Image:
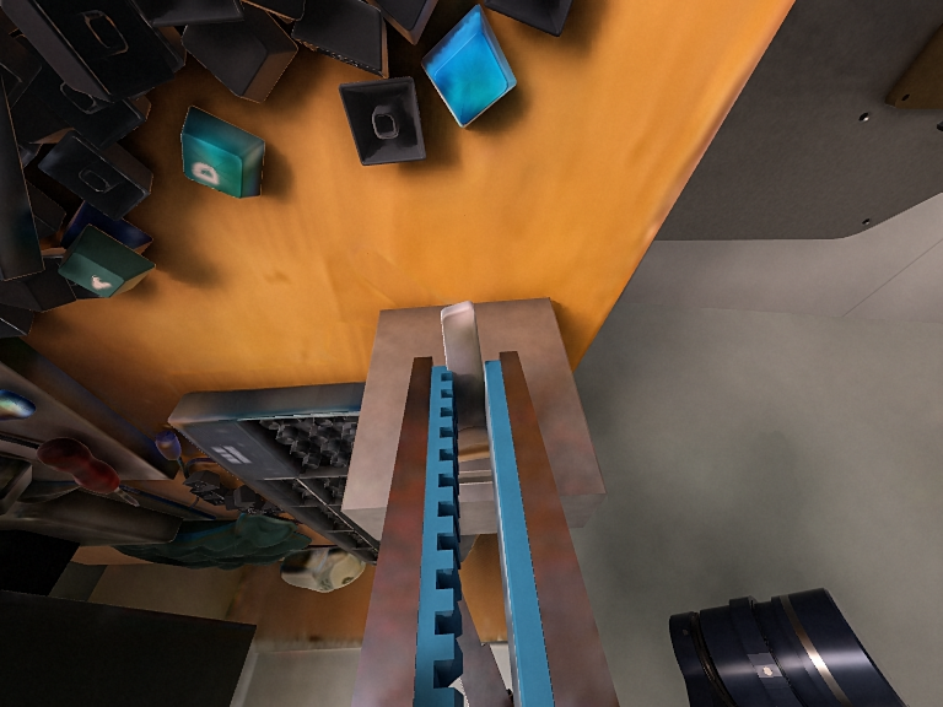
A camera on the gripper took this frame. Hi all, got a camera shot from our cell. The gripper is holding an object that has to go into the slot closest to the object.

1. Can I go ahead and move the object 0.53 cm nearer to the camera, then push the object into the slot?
Not yet. Roll the object 7 degrees clockwise, as seen from its tail end. Then make that move, and guide it straight in.
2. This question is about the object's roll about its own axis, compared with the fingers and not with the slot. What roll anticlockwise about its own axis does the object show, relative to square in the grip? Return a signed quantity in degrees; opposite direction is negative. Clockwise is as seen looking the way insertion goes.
6
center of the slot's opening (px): [477, 477]
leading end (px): [475, 456]
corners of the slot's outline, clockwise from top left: [436, 474], [517, 469], [518, 479], [436, 485]
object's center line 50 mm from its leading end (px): [465, 345]
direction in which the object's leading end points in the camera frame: [0.05, 0.63, 0.77]
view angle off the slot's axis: 20 degrees
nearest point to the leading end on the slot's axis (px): [476, 475]
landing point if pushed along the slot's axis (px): [476, 459]
